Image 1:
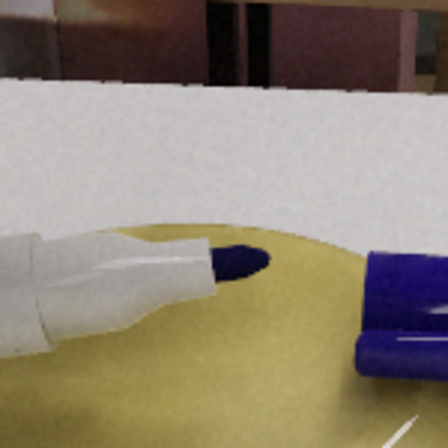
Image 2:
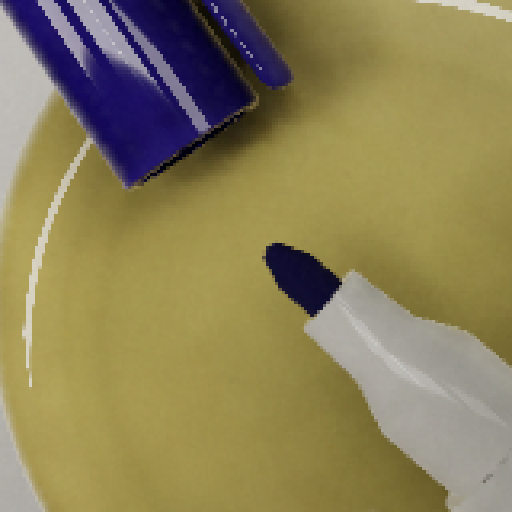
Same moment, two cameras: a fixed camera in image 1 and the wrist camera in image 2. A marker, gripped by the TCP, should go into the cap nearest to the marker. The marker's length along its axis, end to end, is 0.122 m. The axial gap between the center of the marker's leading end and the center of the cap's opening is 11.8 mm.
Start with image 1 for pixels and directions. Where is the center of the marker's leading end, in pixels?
(271, 257)
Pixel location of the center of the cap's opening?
(365, 310)
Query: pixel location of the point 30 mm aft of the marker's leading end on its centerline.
(34, 292)
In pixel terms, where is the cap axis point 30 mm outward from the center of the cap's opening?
(143, 297)
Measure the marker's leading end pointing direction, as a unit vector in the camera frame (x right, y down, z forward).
[0.99, -0.15, 0.06]
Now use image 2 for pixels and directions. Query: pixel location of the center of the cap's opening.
(194, 146)
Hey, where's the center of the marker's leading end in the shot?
(265, 246)
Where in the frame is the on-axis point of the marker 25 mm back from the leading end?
(470, 420)
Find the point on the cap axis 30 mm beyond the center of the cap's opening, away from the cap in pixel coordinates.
(370, 399)
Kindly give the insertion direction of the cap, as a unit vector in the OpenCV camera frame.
[-0.57, -0.82, -0.03]
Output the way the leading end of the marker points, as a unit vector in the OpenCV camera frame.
[-0.76, -0.65, -0.06]
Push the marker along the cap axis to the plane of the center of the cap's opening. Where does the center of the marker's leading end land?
(192, 141)
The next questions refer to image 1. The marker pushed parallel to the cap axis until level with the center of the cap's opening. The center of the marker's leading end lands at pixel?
(364, 262)
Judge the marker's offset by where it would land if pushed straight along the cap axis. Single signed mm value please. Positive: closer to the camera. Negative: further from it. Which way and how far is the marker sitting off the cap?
7
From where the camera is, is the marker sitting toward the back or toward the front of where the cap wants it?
front
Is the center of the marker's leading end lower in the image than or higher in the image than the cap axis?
Higher
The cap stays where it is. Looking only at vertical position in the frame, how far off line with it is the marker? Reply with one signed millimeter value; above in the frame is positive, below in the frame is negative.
+6 mm
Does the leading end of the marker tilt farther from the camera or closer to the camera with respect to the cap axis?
Farther
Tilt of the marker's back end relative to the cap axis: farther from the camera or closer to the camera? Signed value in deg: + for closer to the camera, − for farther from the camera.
9
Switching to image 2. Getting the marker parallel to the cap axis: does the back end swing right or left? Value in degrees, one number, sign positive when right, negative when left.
-15
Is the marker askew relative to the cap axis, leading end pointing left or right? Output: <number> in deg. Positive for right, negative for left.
-15
